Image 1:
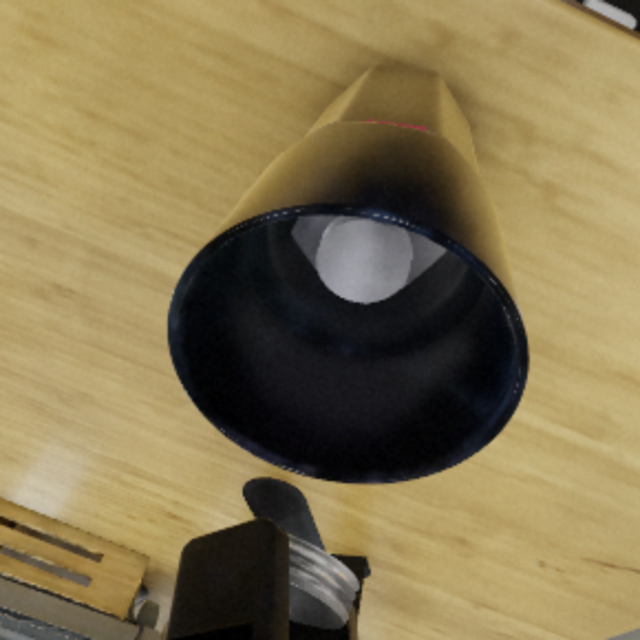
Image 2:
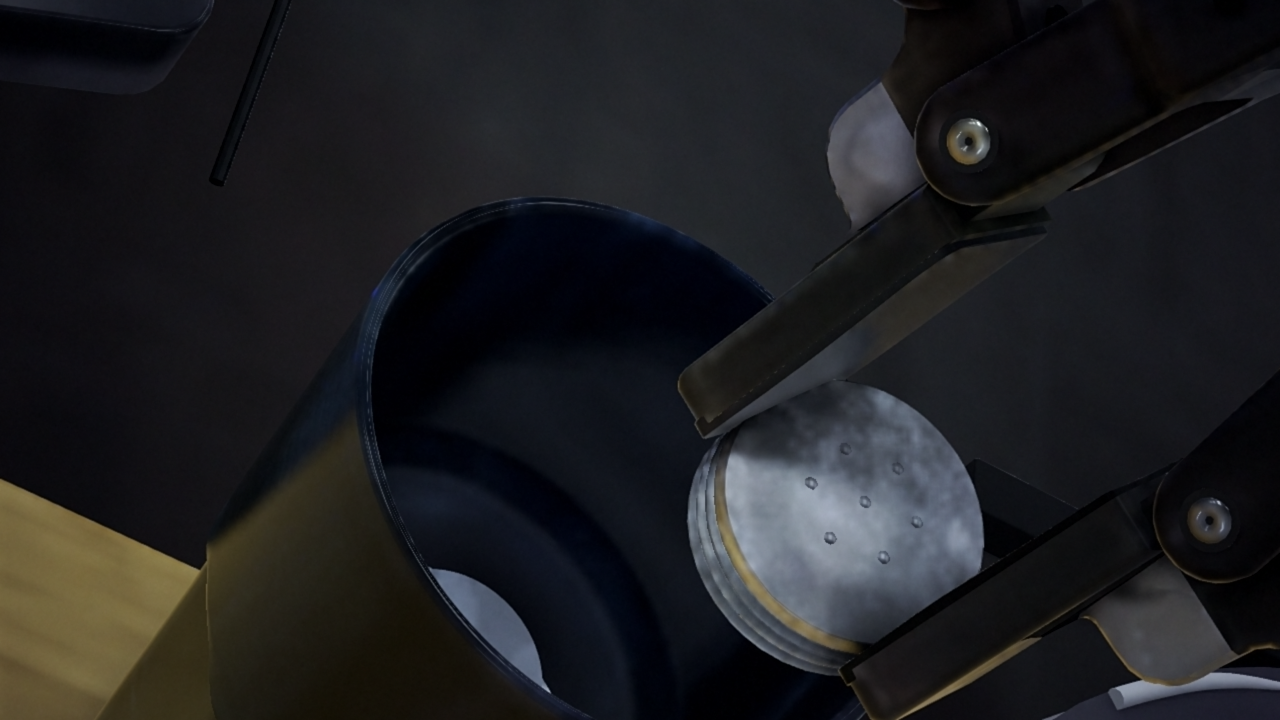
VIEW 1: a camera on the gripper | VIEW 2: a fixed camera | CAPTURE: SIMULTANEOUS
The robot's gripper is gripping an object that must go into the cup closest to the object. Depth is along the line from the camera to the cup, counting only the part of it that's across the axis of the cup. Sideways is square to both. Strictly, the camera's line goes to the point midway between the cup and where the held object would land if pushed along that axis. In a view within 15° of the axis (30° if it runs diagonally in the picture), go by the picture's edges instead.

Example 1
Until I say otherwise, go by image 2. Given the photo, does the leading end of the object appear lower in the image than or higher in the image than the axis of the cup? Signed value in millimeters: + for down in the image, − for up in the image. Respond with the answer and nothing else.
18.8
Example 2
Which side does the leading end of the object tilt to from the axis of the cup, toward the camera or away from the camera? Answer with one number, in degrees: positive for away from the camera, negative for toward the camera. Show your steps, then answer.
If it were straight, the object would be seen about 47° from end-on
It's seen about 34° from end-on
Its back end leans 47 - 34 = 13° toward the camera, so its leading end points away from the camera
Final answer: 13
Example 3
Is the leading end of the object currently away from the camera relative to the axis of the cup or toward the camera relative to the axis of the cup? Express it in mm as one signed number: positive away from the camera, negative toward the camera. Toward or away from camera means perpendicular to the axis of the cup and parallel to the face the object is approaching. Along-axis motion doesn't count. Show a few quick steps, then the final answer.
Image 2: leading end at (820, 539), cup at (648, 466)
Image 1: leading end at (292, 560), cup at (333, 378)
Let g be the gap along the axis, d the offset away from image 2's camera, and s the offset downward in image 2
s ≈ 18.8 mm
In image 2 it looks 8.0 mm out along the axis: 0.72 g + 0.7 d - 0.03 s = 8.0
In image 1 it looks 40.7 mm out along the axis: 0.69 g - 0.53 d + 0.49 s = 40.7
Solving: g = 30.7 mm, d = -19.4 mm
Final answer: -19.4
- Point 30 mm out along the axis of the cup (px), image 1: (306, 490)
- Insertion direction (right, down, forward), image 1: [0.23, -0.73, 0.64]
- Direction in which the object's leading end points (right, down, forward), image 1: [0.40, -0.77, 0.49]
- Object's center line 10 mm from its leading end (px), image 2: (861, 503)
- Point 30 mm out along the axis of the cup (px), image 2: (790, 334)
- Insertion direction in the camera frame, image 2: [-0.52, 0.51, 0.68]
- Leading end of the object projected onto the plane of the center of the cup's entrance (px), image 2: (666, 667)
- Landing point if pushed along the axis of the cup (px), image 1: (318, 453)
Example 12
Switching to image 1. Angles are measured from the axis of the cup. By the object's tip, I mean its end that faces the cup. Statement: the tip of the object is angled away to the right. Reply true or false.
true
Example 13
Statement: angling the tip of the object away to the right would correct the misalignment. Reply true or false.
false
